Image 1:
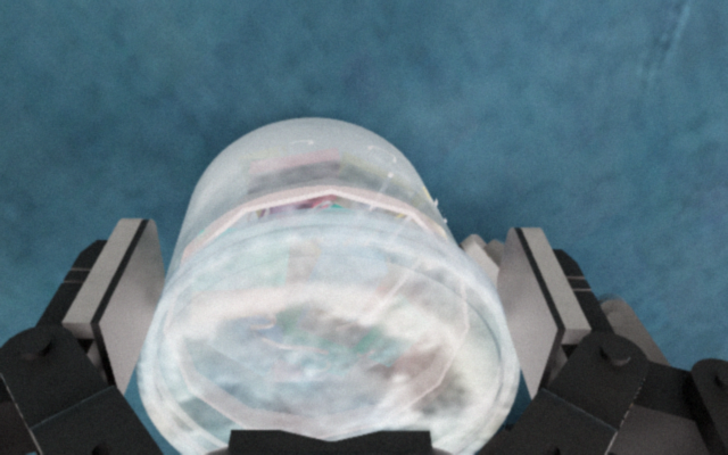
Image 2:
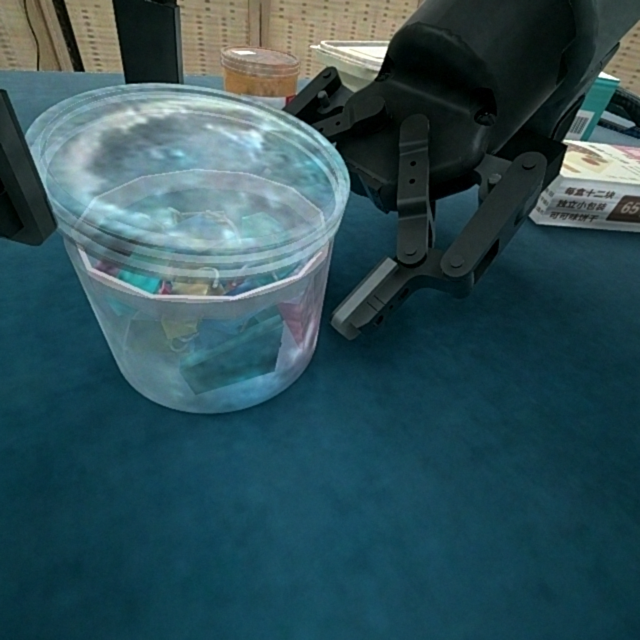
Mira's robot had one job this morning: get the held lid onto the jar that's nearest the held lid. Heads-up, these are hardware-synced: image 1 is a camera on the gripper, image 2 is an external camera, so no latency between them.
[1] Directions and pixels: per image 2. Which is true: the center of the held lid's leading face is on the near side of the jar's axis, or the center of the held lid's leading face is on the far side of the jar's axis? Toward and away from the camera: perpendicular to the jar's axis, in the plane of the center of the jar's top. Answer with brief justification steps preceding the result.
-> Image 2: leading end at [206, 182], jar at [210, 220]
Image 1: leading end at [331, 359], jar at [321, 330]
Let g be the gap along the axis, d the offset away from image 2's camera, and s the offset to the right in image 2
s ≈ 0.0 mm
In image 2 it looks 13.4 mm out along the axis: 0.86 g + 0.5 d = 13.4
In image 1 it looks 1.8 mm across the axis (right is positive): 0.96 d + 0.28 s = 1.8
Solving: g = 14.5 mm, d = 1.9 mm
=> Far side
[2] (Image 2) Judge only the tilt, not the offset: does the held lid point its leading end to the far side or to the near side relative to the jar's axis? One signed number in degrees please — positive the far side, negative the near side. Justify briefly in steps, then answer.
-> If it were straight, the held lid would be seen about 65° from end-on
It's seen about 58° from end-on
Its back end leans 65 - 58 = 7° to the near side, so its leading end points to the far side
=> 7
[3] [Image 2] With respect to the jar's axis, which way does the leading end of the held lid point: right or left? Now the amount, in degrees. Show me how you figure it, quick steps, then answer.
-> Leading end at [206, 182]
10 mm back along its center line: [205, 155]
If it were straight, that would be at [203, 153]
The difference has a component of 2.1 px right
At about 3.05 px/mm, that's 2.1 / 3.05 = 0.7 mm
Its back end leans asin(0.7 / 10) = 4° that way, so its leading end points left
=> 4 degrees left
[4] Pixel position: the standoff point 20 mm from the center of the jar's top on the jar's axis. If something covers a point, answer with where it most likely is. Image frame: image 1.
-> [326, 374]
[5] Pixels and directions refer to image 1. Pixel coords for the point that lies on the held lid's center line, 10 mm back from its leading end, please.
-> [330, 386]
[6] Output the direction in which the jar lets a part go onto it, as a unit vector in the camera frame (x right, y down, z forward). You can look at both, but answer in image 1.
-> [-0.13, -0.46, 0.88]
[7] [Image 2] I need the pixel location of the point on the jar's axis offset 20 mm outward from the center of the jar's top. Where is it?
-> [205, 169]
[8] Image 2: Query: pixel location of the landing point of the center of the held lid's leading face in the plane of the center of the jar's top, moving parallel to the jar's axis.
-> [210, 218]
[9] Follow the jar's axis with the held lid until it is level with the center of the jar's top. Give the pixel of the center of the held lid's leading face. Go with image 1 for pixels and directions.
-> [327, 327]
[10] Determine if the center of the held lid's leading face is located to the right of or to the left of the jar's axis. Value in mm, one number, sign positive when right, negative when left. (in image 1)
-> 1.8
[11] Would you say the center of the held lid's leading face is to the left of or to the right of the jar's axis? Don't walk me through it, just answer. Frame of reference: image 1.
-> Right
